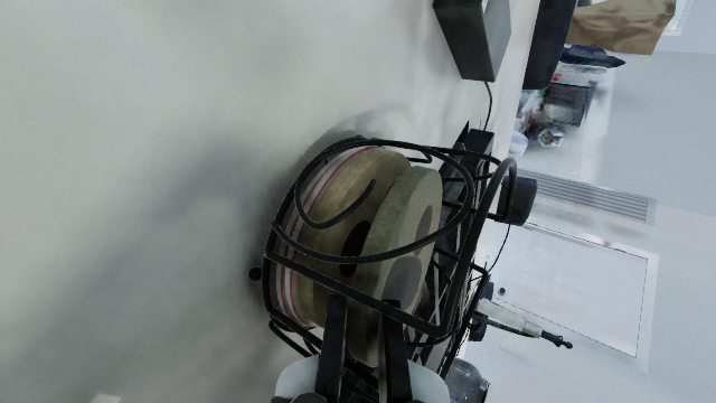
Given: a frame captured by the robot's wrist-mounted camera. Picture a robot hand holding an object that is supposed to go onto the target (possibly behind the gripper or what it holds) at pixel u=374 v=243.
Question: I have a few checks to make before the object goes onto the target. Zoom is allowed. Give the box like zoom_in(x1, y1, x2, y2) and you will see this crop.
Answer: zoom_in(150, 23, 530, 403)
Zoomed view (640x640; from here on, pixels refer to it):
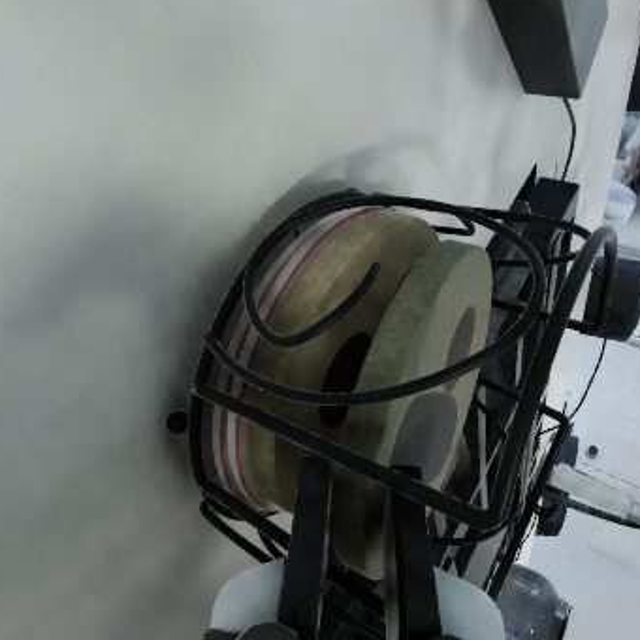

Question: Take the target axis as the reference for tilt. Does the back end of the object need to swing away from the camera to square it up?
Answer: No

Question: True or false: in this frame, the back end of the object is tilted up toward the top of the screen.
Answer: True

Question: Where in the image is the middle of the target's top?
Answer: (377, 370)

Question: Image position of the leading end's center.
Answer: (411, 399)

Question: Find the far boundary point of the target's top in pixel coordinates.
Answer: (421, 390)

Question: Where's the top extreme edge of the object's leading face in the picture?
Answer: (460, 249)

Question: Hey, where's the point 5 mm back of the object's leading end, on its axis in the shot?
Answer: (426, 404)

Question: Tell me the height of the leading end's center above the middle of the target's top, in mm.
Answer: 13.8 mm

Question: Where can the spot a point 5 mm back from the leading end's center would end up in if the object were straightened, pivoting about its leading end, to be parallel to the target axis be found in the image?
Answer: (425, 405)

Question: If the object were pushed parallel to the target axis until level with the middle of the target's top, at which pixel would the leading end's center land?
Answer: (372, 382)

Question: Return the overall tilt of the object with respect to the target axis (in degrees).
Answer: 5°
